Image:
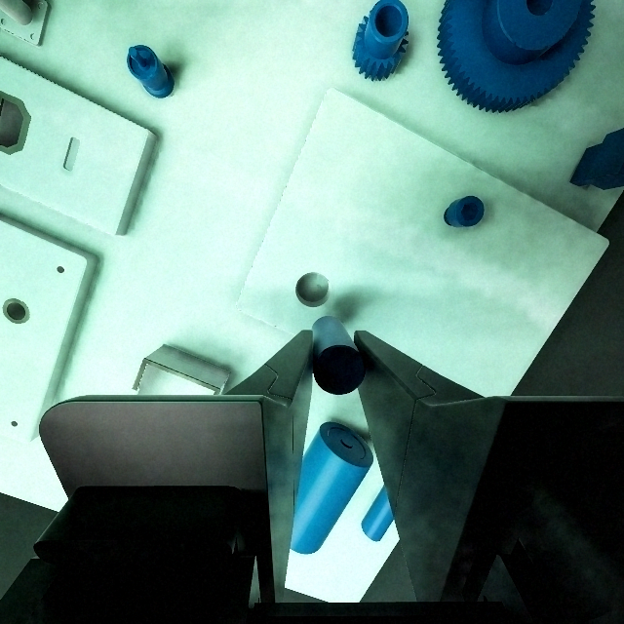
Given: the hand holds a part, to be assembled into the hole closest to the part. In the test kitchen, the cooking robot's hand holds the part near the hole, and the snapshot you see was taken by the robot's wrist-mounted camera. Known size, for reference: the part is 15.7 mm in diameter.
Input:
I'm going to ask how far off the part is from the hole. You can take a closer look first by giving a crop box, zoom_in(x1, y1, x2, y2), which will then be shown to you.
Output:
zoom_in(200, 240, 380, 420)
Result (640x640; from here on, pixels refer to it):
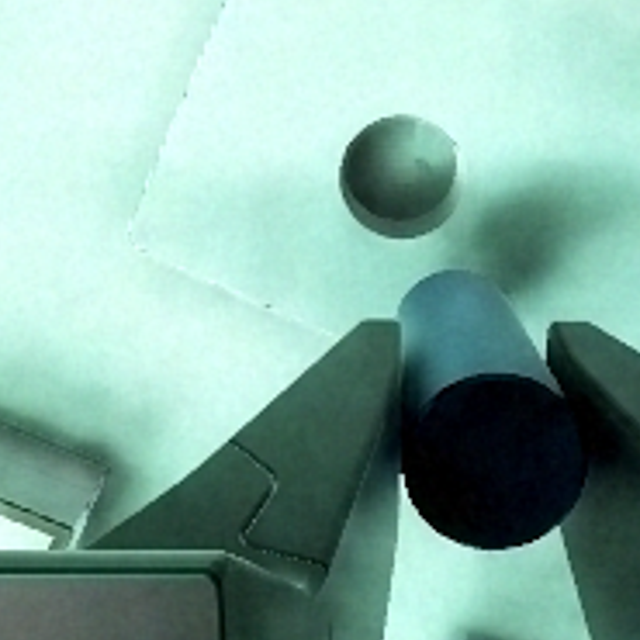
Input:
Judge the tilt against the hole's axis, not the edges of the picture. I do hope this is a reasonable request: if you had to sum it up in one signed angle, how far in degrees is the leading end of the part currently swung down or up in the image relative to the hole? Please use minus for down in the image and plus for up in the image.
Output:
-3°
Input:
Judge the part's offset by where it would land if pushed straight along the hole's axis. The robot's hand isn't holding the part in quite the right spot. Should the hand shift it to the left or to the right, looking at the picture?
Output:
It should shift it to the left.
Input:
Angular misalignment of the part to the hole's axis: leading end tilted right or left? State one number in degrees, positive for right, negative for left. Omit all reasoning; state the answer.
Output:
0
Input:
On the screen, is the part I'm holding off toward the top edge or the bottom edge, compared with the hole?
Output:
bottom
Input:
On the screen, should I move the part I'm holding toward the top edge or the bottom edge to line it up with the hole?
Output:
top
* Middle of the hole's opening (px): (402, 177)
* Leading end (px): (454, 328)
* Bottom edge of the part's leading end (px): (454, 387)
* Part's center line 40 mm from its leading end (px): (485, 429)
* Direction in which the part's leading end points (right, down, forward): [-0.02, -0.17, 0.99]
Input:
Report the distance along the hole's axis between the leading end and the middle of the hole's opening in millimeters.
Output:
Unclear from nearly end-on: roughly 0 to 16 mm. A look from the side would settle it.
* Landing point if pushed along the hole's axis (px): (448, 307)
